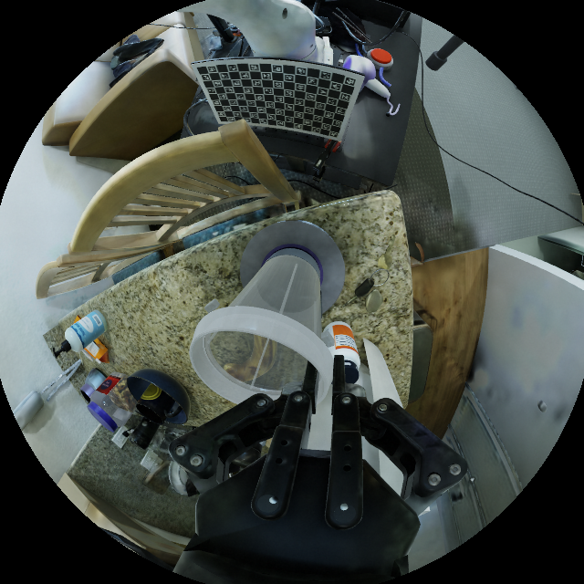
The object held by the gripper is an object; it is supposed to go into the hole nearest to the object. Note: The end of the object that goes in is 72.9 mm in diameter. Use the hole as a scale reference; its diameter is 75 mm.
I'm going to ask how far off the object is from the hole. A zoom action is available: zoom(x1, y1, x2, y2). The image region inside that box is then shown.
zoom(220, 220, 420, 420)
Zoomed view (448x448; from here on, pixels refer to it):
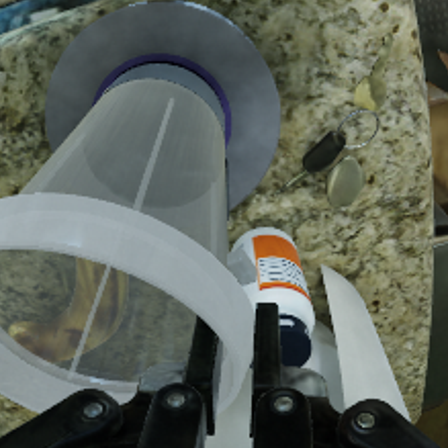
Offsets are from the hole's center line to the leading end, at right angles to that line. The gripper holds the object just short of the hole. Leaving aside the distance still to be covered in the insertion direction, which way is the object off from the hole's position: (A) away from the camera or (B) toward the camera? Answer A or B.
B
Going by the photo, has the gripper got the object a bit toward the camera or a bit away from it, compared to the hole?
A bit toward the camera, 4.4 mm.
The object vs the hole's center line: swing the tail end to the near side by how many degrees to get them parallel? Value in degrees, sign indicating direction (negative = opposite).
10
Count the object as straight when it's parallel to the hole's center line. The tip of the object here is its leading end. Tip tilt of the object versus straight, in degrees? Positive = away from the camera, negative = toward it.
-10°
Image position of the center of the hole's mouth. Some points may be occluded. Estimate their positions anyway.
[160, 124]
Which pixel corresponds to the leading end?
[161, 121]
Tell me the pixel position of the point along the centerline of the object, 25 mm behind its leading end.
[154, 143]
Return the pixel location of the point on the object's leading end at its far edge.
[146, 170]
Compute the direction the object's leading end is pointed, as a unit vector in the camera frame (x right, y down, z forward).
[0.16, -0.52, 0.84]
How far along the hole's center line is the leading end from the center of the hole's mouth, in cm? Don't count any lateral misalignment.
Hard to tell from this far: roughly 0.00 to 1.80 cm. A closer look would settle it.
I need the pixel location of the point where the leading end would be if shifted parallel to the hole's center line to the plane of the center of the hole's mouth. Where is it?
[163, 117]
